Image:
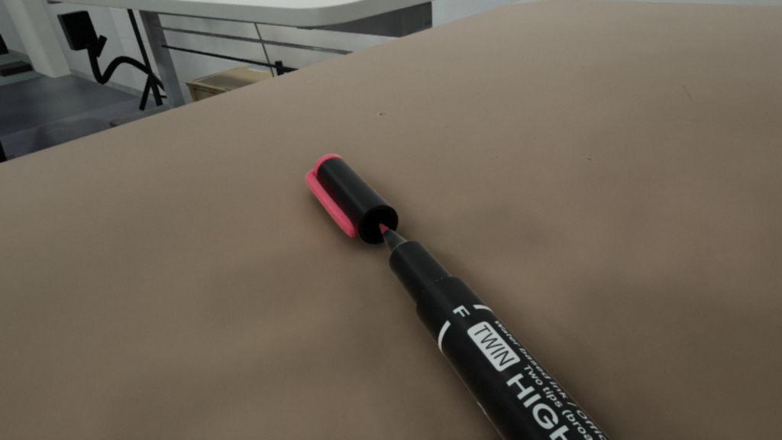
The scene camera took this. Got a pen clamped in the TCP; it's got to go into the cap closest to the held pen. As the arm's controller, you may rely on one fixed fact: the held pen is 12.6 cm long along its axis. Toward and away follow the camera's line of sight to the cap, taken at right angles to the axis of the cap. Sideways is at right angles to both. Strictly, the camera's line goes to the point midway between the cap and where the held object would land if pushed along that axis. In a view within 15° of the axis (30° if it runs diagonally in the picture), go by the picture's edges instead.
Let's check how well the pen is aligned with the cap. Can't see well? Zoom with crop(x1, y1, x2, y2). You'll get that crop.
crop(320, 180, 460, 320)
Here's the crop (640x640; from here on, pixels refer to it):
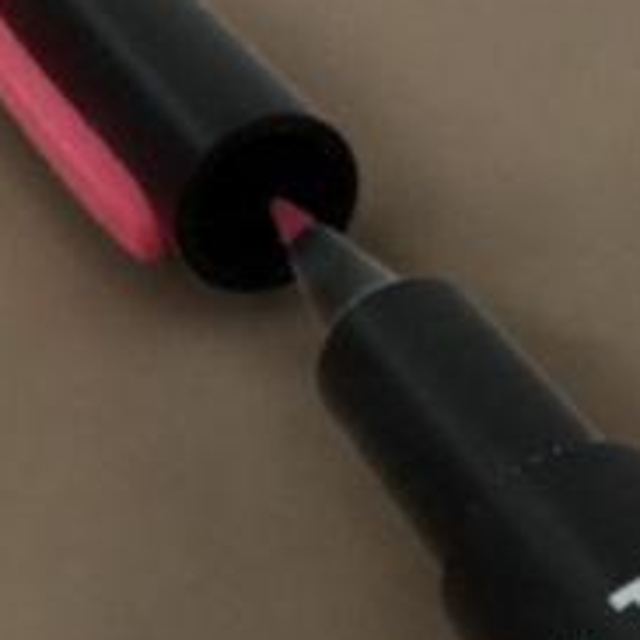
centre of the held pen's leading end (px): [276, 202]
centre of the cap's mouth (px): [269, 206]
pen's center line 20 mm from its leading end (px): [442, 407]
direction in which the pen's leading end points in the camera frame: [-0.38, -0.43, 0.82]
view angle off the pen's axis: 35°
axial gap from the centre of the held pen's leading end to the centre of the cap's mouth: 0.3 cm
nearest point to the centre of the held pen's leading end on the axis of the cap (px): [290, 229]
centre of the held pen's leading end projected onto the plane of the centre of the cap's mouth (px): [255, 180]
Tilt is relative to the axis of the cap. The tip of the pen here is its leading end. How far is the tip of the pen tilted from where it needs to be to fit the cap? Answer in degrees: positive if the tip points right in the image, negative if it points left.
+2°
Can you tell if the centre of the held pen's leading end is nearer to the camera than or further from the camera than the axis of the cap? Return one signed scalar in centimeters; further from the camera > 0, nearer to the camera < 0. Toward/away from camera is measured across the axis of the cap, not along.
-0.2
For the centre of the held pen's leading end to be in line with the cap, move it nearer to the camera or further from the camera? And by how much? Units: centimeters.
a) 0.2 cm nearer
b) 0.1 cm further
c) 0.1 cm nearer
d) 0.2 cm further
d
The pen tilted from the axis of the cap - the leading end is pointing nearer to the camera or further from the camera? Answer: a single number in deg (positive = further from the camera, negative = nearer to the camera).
3
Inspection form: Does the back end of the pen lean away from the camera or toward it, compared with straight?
The back end leans 3° toward the camera.
